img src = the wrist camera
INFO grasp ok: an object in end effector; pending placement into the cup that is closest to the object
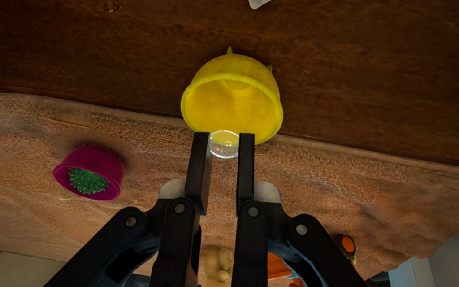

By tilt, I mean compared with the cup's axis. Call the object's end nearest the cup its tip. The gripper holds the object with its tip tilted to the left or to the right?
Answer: The tip is tilted to the left.
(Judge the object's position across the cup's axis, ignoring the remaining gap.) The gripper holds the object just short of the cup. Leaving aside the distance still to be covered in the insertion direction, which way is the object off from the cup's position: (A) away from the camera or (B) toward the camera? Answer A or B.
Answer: B
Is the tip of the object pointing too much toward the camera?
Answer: No
